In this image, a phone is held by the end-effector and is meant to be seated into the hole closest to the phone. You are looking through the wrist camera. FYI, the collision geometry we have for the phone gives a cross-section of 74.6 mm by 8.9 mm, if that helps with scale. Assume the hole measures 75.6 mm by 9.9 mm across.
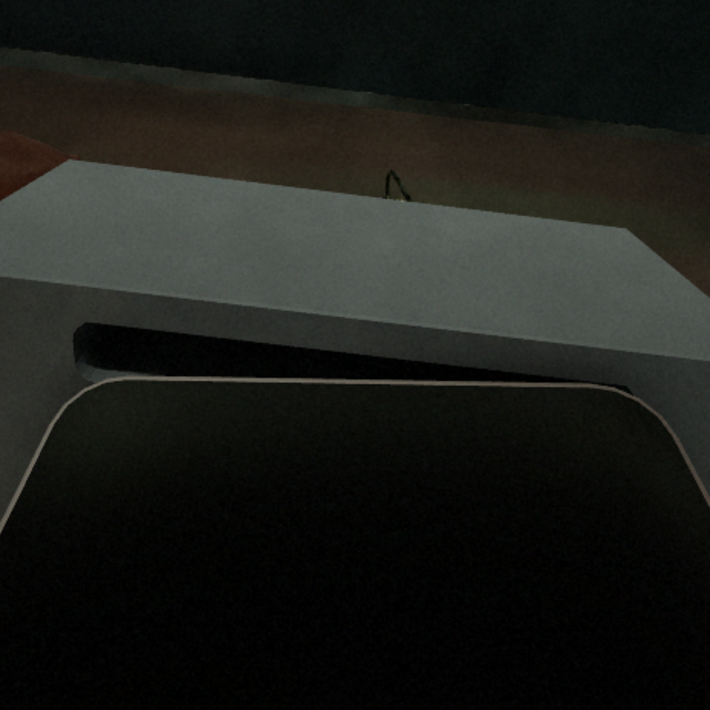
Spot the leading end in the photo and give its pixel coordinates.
(354, 391)

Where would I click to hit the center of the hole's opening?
(353, 384)

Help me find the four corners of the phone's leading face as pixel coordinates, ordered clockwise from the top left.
(96, 368), (624, 376), (605, 415), (113, 405)

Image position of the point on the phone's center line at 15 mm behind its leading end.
(355, 506)

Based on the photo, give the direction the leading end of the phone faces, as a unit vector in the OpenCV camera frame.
[0.04, -0.61, 0.79]

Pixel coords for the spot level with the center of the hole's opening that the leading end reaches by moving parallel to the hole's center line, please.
(354, 384)

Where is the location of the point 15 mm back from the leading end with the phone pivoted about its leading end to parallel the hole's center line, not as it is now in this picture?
(357, 486)

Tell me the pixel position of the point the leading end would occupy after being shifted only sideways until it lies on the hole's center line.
(354, 391)

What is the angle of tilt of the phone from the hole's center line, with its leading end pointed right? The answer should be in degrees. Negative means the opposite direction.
1

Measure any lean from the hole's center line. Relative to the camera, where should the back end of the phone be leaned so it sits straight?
Toward the camera

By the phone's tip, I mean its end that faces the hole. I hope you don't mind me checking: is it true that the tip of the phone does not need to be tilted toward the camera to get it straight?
Yes

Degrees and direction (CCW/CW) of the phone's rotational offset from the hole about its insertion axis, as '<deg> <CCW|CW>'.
8 CCW

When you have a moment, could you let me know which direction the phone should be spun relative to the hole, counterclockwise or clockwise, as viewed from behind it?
Clockwise
